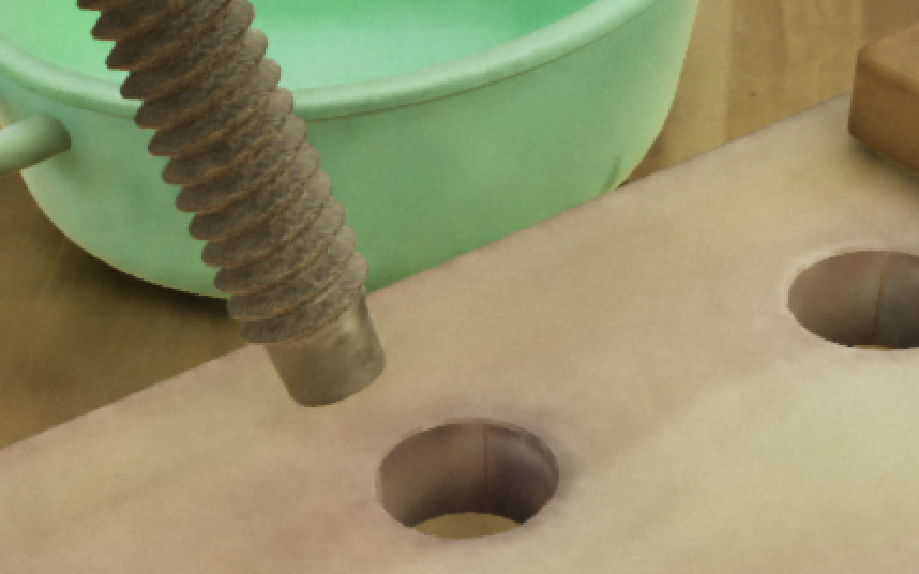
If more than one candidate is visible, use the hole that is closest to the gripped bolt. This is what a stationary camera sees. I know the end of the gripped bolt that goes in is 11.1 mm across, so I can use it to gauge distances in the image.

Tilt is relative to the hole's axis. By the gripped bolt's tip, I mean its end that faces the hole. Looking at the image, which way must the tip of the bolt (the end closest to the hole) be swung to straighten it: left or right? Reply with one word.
left
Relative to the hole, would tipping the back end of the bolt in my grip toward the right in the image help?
Yes
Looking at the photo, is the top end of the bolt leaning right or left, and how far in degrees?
Left, 18.4°
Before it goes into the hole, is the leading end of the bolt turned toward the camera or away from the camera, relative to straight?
toward
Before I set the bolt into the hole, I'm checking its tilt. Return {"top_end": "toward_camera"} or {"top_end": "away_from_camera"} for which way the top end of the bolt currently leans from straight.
{"top_end": "away_from_camera"}
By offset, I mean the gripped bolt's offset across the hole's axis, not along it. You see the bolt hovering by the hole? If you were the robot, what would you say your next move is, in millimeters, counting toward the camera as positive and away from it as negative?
+3.8 mm
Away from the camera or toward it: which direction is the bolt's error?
Away from the camera.
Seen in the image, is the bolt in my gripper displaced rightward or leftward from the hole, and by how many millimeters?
Leftward, 9.2 mm
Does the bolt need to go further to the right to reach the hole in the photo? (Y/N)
Y
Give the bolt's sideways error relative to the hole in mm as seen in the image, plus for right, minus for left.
-9.2 mm
